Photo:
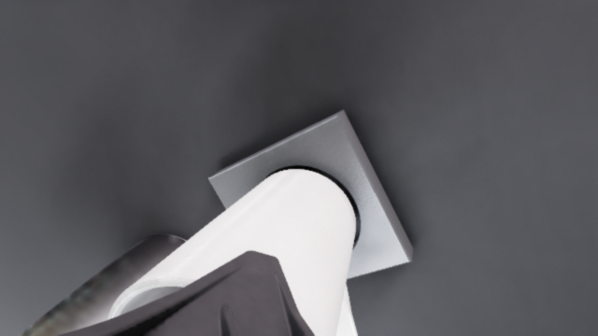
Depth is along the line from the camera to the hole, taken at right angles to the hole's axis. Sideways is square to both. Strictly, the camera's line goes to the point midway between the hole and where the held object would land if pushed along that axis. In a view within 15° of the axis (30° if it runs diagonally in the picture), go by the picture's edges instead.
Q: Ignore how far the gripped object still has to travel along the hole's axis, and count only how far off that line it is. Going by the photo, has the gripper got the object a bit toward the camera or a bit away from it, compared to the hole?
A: A bit toward the camera, 3.4 mm.
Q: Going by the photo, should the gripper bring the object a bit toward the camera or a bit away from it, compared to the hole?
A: A bit away from the camera, 3.4 mm.
